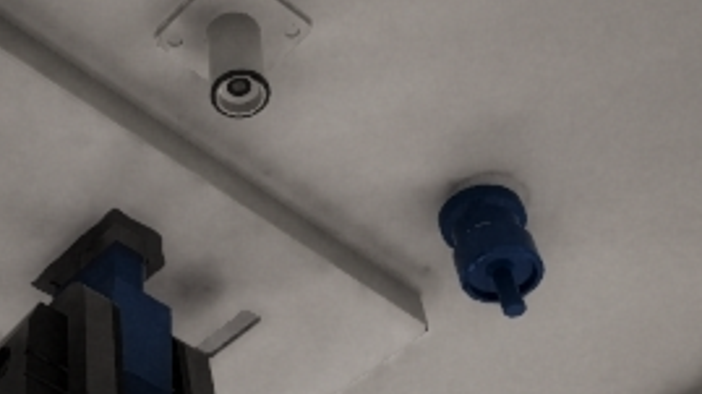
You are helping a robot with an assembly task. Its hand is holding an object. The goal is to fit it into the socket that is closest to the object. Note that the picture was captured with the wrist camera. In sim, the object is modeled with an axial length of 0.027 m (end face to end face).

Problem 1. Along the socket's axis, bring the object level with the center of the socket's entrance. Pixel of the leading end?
(102, 266)
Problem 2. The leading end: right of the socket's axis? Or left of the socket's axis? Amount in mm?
0.2 mm left
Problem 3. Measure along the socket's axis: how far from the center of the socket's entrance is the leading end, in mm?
2.3 mm
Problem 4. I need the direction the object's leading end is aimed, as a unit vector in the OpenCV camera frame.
[0.02, -0.62, 0.79]
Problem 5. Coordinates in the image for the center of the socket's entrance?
(104, 267)
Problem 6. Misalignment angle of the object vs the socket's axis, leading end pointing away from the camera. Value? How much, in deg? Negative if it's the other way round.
-2
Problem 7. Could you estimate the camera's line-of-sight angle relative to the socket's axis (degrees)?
45
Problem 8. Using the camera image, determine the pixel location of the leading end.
(102, 276)
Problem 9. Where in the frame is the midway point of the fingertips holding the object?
(103, 385)
